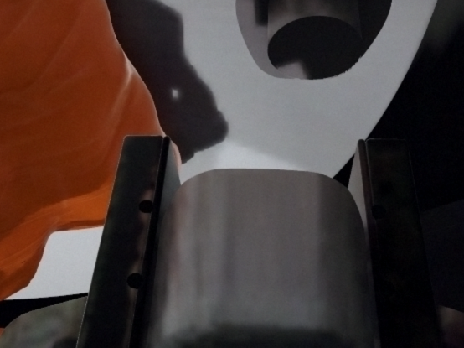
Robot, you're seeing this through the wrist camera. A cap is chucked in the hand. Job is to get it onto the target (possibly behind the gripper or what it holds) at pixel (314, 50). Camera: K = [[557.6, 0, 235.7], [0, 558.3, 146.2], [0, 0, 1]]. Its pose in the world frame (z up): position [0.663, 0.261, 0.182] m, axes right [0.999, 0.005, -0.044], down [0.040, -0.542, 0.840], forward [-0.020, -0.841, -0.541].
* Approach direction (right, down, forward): [0.04, -0.84, 0.54]
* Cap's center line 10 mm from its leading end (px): (259, 318)
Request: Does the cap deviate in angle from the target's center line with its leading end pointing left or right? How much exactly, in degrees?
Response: 0°
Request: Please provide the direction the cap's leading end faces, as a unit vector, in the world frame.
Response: [0.00, -0.09, -1.00]
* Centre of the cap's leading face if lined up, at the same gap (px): (323, 255)
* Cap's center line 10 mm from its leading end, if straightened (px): (259, 320)
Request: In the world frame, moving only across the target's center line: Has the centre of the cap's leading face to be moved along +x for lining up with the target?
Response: Yes
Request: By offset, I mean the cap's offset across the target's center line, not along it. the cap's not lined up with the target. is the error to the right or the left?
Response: to the left
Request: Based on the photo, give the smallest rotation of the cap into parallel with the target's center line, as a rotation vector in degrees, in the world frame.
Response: [5, 0, 0]
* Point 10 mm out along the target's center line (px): (316, 91)
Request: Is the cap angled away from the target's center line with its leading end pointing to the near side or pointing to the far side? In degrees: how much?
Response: 5° to the far side
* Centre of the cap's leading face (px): (260, 254)
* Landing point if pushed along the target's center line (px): (265, 51)
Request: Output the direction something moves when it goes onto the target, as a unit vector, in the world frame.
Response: [0.00, 0.00, -1.00]
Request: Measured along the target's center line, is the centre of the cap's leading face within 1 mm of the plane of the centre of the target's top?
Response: No
